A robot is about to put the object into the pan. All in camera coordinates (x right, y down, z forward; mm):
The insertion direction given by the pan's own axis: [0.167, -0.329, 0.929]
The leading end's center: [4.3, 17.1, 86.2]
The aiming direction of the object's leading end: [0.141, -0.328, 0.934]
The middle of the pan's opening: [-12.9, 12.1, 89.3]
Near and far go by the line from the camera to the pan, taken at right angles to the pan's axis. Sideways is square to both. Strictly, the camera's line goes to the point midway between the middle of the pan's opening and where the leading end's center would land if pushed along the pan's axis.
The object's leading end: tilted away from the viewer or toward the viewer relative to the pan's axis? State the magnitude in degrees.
1 deg away

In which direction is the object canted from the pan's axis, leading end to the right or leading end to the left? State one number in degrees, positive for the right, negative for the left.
-1

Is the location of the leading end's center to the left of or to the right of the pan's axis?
right
